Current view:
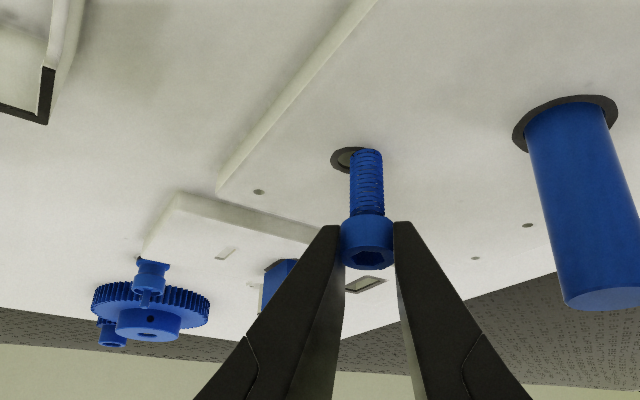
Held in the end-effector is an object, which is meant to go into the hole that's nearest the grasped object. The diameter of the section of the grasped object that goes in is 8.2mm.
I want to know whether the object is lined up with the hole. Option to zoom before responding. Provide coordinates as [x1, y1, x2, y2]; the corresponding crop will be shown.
[280, 110, 470, 300]
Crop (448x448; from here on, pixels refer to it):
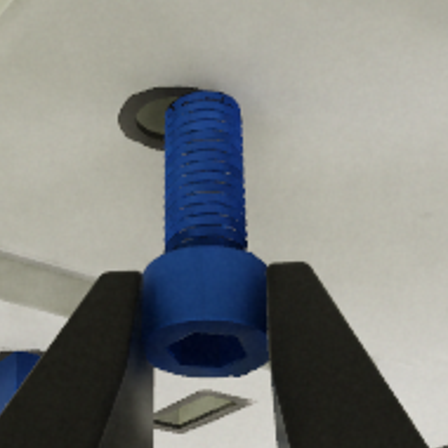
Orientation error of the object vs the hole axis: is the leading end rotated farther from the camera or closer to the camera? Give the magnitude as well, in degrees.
4° farther
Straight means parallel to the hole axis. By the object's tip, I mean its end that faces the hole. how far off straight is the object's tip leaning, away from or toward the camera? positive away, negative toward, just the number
+4°
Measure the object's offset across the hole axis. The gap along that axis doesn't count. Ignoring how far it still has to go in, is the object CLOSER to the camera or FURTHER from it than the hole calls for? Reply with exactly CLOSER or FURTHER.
CLOSER
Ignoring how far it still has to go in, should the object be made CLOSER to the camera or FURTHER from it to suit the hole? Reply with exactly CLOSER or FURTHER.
FURTHER
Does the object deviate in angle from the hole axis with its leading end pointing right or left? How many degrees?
0°
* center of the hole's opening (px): (175, 120)
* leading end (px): (202, 114)
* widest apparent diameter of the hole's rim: 80 px
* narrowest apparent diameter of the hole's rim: 45 px
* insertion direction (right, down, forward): [0.03, -0.87, 0.49]
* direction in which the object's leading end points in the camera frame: [0.04, -0.84, 0.54]
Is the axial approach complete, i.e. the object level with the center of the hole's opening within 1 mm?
yes
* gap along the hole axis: 1 mm
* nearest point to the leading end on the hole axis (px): (175, 125)
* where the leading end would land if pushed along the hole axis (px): (202, 109)
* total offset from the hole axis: 4 mm
